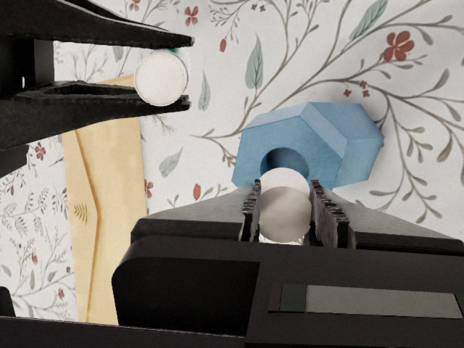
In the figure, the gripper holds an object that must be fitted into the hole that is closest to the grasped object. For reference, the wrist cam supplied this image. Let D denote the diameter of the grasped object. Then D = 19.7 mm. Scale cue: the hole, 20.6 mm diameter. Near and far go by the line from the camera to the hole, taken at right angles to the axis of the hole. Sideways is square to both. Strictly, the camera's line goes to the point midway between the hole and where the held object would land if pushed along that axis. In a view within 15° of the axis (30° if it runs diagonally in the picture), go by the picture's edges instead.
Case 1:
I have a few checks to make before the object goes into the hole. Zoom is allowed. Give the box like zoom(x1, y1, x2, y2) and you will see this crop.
zoom(230, 100, 370, 240)
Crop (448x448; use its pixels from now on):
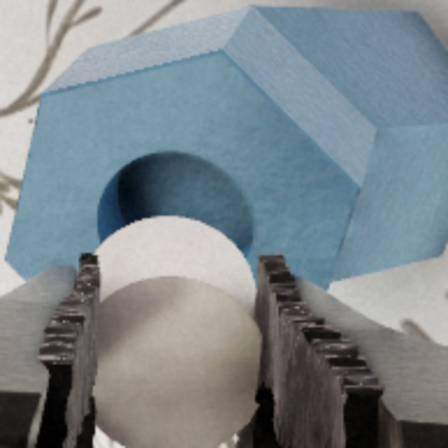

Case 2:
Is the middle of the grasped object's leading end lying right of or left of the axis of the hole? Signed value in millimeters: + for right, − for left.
3.5

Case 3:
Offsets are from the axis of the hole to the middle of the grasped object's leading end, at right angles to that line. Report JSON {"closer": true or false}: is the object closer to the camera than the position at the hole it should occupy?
{"closer": true}

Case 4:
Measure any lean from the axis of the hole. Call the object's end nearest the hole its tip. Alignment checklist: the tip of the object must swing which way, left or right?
right

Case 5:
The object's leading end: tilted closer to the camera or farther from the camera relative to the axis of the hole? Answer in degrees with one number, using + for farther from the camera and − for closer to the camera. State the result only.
8

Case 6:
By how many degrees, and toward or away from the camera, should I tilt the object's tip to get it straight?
8 degrees, toward the camera.
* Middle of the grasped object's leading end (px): (167, 300)
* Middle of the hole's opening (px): (173, 227)
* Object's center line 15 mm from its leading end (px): (168, 349)
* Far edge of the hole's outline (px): (140, 290)
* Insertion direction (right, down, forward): [0.29, -0.35, 0.89]
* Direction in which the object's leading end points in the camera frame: [0.09, -0.30, 0.95]
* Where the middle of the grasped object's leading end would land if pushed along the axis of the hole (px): (210, 216)
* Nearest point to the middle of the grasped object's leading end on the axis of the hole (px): (126, 312)
